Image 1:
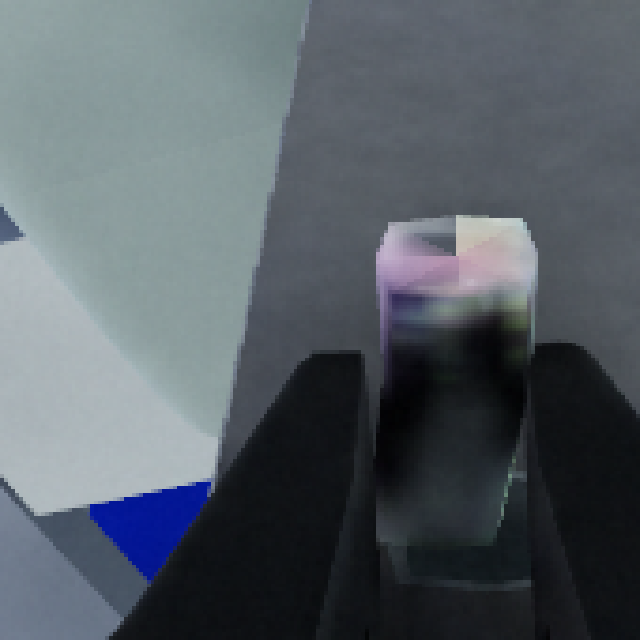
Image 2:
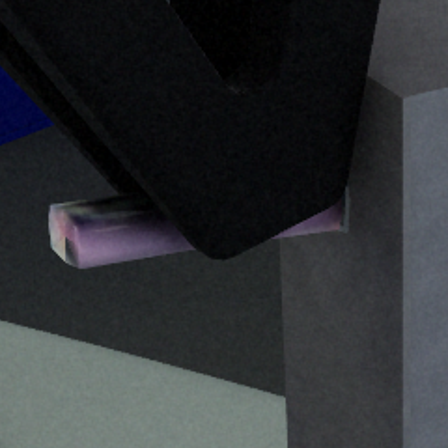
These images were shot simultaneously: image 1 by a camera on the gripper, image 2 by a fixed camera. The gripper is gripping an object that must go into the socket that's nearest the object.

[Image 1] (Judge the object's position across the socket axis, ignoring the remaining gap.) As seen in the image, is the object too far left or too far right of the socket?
Too far left
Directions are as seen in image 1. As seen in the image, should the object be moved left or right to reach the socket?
Right
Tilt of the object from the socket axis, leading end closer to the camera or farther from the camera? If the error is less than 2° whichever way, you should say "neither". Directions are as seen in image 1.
Farther
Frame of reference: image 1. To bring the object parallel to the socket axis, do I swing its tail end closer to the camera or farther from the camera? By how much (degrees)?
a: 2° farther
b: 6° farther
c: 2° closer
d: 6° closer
b
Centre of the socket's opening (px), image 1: x=492, y=529
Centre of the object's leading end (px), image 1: x=436, y=514
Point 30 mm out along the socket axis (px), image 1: x=536, y=176
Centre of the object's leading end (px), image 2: x=326, y=198
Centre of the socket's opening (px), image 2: x=319, y=183
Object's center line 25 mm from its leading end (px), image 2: x=74, y=235
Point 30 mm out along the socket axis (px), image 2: x=19, y=256
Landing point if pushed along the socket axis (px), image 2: x=335, y=196
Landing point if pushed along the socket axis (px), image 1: x=435, y=523
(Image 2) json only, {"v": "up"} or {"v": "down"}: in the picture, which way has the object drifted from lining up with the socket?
{"v": "down"}
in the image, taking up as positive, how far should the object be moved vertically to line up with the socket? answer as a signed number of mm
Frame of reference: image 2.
+2 mm
